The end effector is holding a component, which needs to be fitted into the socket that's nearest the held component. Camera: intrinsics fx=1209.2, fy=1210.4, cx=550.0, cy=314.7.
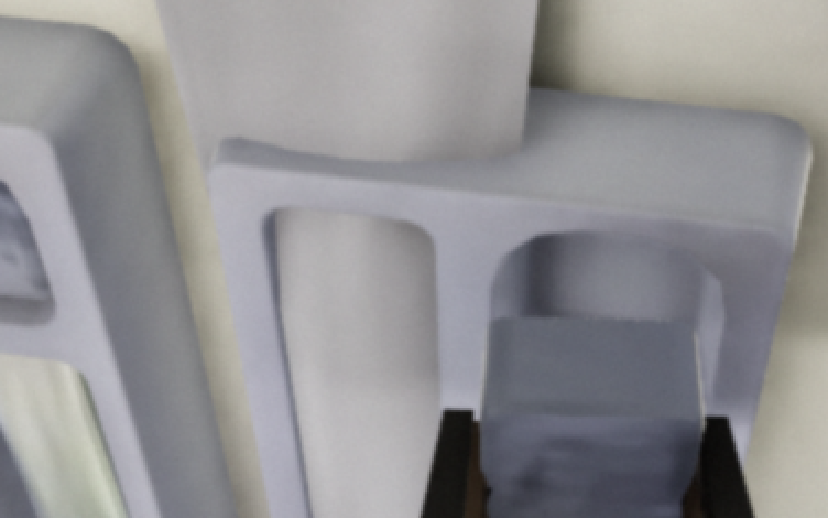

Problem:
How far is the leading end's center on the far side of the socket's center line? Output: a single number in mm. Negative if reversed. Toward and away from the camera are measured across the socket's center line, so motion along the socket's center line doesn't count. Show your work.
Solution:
Leading end at (585, 387), socket at (604, 339)
Gap along the axis ≈ 27.6 mm
Pushed straight in, it lands at (605, 260)
Its miss has a component of 77.7 px nearer to the camera
Scale that way ≈ 4.65 px/mm
Offset = 77.7 / 4.65 = 16.7 mm
=> -16.7

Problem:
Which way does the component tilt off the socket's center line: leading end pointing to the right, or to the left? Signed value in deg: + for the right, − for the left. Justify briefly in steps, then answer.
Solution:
Leading end at (585, 387)
10 mm back along its center line: (586, 445)
If it were straight, that would be at (576, 441)
The difference has a component of 10.3 px to the right
At about 7.53 px/mm, that's 10.3 / 7.53 = 1.4 mm
Its rear end leans asin(1.4 / 10) = 8° that way, so its leading end points to the left
=> -8

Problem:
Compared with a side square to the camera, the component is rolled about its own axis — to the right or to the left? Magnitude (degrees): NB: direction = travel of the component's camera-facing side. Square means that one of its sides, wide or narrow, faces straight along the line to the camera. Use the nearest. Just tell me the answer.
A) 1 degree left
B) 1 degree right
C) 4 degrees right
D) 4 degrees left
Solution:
C

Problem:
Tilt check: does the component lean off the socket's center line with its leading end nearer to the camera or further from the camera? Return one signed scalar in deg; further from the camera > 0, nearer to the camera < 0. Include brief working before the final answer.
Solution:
If it were straight, the component would be seen about 46° from end-on
It's seen about 51° from end-on
Its rear end leans 51 - 46 = 5° further from the camera, so its leading end points nearer to the camera
=> -5

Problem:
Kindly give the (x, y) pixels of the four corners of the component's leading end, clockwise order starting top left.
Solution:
(485, 307), (697, 313), (671, 457), (487, 452)

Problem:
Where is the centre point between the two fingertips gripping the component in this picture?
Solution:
(582, 487)
